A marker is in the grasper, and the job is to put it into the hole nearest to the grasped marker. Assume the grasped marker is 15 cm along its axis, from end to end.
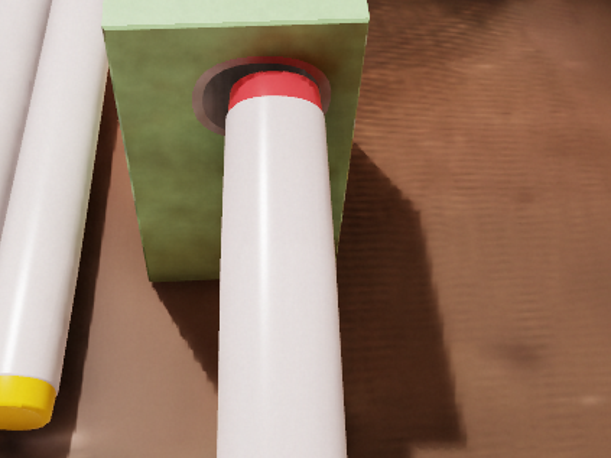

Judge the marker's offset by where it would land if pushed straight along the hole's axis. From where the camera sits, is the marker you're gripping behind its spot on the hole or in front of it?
In front

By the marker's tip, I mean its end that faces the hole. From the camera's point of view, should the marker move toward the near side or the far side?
Toward the far side.

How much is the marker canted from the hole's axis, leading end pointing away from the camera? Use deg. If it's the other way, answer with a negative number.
-5.0

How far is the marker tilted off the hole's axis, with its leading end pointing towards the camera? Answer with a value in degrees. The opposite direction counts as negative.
5.0

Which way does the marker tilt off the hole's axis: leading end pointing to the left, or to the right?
right

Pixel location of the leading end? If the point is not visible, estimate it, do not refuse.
[274, 93]

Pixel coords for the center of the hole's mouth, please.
[261, 100]

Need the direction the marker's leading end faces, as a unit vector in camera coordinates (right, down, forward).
[-0.02, -0.85, 0.53]

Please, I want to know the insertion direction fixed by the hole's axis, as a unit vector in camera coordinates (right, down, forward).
[-0.07, -0.79, 0.61]

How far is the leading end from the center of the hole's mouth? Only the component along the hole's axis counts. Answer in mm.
1.8 mm

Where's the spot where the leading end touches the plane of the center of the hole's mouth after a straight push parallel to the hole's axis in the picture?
[273, 84]
